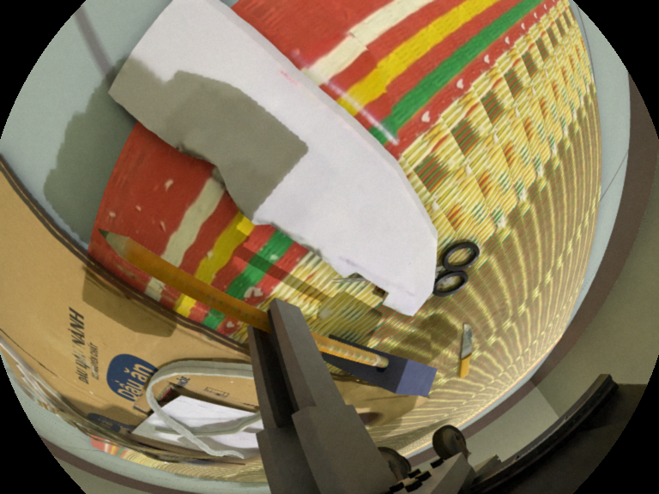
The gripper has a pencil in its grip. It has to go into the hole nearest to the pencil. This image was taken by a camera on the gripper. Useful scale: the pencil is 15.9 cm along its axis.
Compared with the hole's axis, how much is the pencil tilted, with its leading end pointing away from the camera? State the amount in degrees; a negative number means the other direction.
+0.4
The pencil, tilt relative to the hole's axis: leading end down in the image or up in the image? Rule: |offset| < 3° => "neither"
neither
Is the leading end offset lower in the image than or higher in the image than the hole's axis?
Higher
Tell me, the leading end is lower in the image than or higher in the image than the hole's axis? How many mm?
Higher, 2.9 mm
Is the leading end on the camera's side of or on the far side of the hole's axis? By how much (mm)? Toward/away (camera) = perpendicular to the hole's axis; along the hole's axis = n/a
Camera's side, 3.5 mm
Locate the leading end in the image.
[384, 362]
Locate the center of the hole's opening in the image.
[381, 366]
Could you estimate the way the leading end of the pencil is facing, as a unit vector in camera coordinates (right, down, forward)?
[0.70, 0.49, 0.52]
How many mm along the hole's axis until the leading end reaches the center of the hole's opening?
2.7 mm
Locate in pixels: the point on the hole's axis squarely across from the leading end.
[379, 365]
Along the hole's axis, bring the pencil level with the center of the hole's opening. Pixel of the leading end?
[387, 363]
